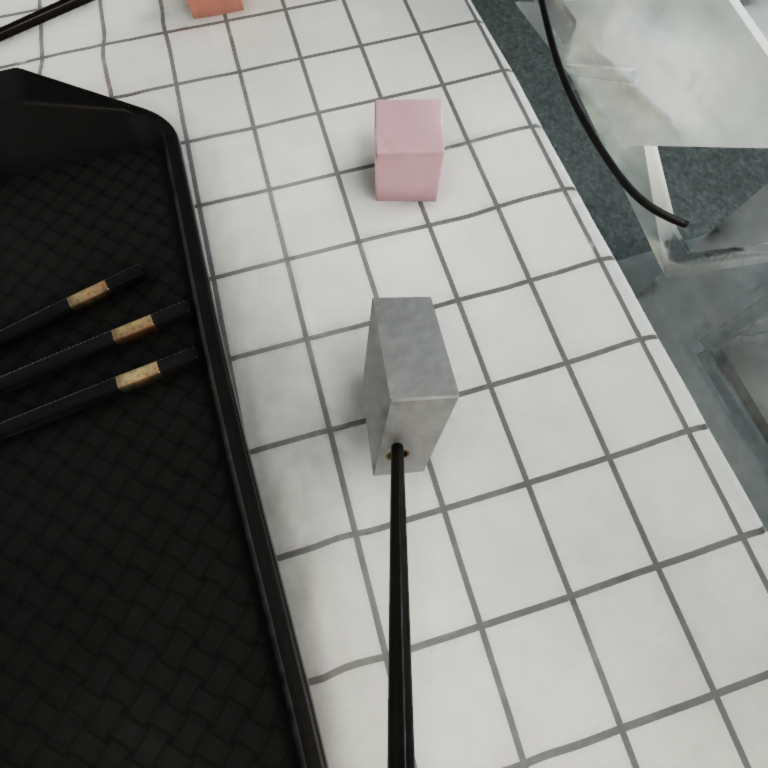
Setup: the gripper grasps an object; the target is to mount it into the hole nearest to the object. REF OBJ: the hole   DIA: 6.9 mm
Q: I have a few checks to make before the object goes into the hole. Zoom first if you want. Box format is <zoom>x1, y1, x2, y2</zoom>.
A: <zoom>320, 410, 460, 550</zoom>
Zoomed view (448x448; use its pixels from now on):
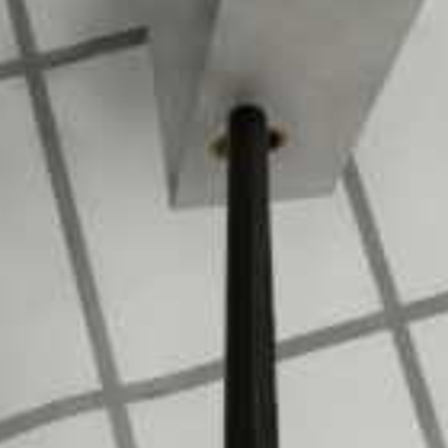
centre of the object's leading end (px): (247, 110)
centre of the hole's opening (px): (248, 144)
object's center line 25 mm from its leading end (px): (250, 352)
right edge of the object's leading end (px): (267, 109)
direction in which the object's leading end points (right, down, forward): [0.01, -0.79, 0.62]
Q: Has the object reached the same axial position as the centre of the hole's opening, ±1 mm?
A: yes
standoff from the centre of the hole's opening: 0 mm
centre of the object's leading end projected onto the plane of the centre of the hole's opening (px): (246, 107)
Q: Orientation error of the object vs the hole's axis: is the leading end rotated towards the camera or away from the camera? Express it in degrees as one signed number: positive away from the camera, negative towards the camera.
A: +5
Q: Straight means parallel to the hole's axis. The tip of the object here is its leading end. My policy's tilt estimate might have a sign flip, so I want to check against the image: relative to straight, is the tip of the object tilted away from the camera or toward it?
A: The tip is tilted away from the camera.
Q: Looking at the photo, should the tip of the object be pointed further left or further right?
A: It should be pointed further left.
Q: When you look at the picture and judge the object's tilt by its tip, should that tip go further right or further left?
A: The tip should go further left.
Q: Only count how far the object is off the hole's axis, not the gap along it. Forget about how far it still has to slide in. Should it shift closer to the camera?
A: No
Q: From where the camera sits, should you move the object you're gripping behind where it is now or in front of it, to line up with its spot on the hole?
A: Behind
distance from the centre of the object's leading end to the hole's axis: 9 mm
